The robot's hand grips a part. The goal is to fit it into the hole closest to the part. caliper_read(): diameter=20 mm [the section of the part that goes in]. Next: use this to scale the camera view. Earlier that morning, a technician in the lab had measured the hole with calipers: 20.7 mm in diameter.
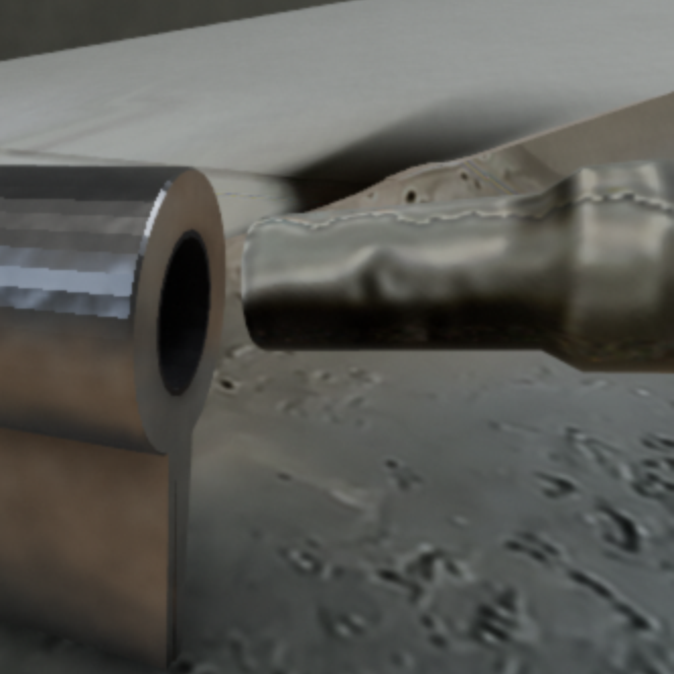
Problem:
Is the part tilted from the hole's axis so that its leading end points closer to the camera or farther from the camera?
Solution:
farther
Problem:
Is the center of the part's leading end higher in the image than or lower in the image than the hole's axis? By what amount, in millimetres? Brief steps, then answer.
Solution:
Leading end at [260, 284], hole at [185, 313]
Gap along the axis ≈ 8.7 mm
Pushed straight in, it lands at [196, 279]
Its miss has a component of 34.5 px up in the image
Scale that way ≈ 7.31 px/mm
Offset = 34.5 / 7.31 = 4.7 mm
So: higher, 4.7 mm
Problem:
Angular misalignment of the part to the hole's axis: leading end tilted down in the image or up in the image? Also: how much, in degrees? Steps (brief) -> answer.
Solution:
Leading end at [260, 284]
30 mm back along its center line: [519, 273]
If it were straight, that would be at [517, 303]
The difference has a component of 29.2 px up in the image
At about 8.66 px/mm, that's 29.2 / 8.66 = 3.4 mm
Its rear end leans asin(3.4 / 30) = 7° that way, so its leading end points down in the image
So: down, 7 degrees
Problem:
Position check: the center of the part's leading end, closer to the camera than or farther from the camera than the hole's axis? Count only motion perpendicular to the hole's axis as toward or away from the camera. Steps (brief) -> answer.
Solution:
Leading end at [260, 284], hole at [185, 313]
Gap along the axis ≈ 8.7 mm
Pushed straight in, it lands at [196, 279]
Its miss has a component of 7.5 px farther from the camera
Scale that way ≈ 2.21 px/mm
Offset = 7.5 / 2.21 = 3.4 mm
So: farther
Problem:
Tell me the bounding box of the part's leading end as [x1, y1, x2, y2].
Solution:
[239, 217, 277, 350]
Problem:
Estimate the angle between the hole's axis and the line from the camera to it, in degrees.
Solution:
72 degrees
